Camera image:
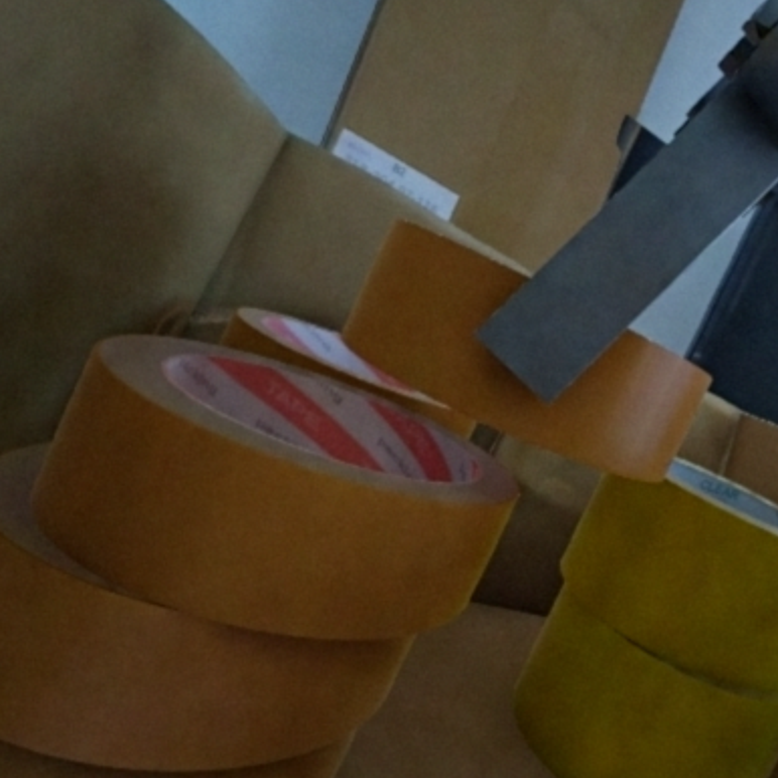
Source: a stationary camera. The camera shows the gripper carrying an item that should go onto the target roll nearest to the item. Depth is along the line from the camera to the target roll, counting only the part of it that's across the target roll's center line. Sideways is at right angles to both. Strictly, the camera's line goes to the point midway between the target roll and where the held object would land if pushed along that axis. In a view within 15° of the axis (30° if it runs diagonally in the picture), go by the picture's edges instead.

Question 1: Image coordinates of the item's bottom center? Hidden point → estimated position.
(515, 410)
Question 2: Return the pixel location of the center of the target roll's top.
(342, 419)
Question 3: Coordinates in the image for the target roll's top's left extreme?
(118, 333)
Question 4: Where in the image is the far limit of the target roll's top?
(373, 393)
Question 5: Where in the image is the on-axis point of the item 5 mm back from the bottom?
(522, 395)
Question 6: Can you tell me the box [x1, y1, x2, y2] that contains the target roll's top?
[92, 332, 520, 505]
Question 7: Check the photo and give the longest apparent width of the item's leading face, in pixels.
352
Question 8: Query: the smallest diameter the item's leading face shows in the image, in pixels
43
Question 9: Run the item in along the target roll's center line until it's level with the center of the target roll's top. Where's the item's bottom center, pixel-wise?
(489, 464)
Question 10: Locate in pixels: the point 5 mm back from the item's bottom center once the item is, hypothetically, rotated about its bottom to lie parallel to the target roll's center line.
(522, 395)
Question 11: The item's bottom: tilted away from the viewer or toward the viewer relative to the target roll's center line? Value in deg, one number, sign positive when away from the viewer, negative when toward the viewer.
0
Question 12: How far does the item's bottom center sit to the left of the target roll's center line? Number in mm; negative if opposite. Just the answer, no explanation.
-40.7
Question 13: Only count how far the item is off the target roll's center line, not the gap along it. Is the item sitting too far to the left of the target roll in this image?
No
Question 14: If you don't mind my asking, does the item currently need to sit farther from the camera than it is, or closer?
closer
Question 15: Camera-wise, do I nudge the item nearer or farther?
nearer
